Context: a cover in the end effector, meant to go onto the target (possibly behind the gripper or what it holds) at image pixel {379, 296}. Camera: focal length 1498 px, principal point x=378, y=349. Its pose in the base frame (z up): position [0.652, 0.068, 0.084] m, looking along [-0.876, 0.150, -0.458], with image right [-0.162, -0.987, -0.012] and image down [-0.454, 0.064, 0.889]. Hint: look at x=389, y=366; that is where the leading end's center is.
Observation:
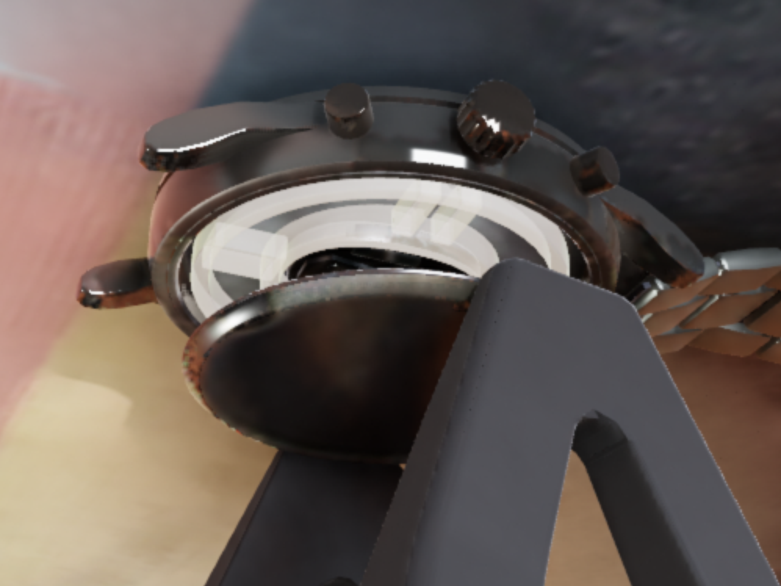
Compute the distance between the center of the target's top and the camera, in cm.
14.2 cm

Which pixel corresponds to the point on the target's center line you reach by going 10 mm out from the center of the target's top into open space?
x=378, y=391

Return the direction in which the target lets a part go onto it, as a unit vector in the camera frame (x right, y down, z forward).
[0.01, -0.89, 0.46]

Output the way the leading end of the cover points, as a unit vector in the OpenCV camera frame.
[0.00, -0.89, 0.46]

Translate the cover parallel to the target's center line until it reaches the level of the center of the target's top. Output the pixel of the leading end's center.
x=390, y=315

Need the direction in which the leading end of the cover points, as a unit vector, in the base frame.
[0.00, 0.01, -1.00]

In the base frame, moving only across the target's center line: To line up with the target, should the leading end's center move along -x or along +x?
+x

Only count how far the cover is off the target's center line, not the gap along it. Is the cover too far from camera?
Yes

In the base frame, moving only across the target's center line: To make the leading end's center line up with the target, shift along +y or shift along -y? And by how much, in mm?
0.4 mm +y

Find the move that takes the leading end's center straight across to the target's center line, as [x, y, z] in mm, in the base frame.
[3.9, 0.4, 0.0]

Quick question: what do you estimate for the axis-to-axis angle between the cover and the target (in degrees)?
1
